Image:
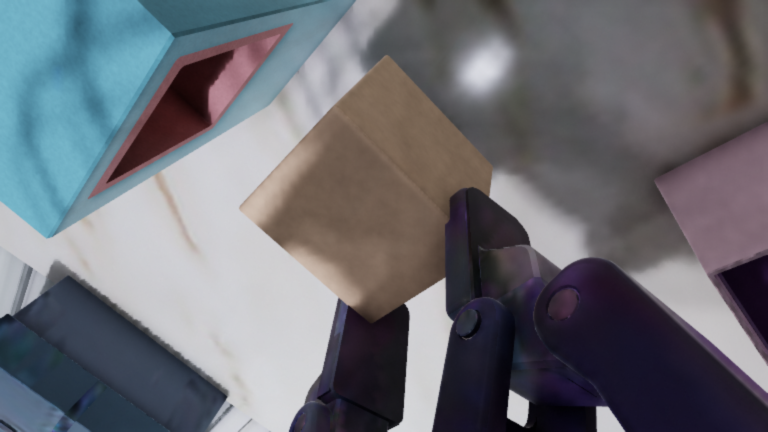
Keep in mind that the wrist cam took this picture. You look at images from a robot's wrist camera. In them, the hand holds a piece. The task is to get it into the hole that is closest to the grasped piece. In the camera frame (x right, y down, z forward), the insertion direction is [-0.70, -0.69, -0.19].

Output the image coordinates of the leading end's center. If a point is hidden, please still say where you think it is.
[317, 125]
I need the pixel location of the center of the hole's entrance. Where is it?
[200, 103]
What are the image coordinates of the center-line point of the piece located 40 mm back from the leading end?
[416, 222]
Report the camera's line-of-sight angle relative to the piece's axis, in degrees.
89.1 degrees
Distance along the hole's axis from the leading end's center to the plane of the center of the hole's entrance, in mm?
27.5 mm
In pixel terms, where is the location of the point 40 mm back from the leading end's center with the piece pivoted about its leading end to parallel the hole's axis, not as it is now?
[415, 224]
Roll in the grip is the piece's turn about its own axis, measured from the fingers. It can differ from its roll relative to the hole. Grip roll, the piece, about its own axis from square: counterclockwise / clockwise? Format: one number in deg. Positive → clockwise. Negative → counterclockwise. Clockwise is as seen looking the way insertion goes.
0.8
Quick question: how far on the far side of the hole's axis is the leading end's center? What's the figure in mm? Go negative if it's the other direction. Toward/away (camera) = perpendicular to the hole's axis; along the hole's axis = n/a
-7.1
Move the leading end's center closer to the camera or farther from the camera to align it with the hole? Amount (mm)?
farther, 7.1 mm
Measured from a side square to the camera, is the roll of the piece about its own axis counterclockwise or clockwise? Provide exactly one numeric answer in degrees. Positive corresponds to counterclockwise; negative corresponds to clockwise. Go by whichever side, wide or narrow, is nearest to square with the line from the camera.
30.3
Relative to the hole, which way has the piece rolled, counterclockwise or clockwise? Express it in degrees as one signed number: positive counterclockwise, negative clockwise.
2.4
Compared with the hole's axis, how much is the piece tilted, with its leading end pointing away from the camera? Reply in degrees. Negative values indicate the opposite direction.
-1.6
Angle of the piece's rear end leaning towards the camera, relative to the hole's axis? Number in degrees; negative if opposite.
-1.6
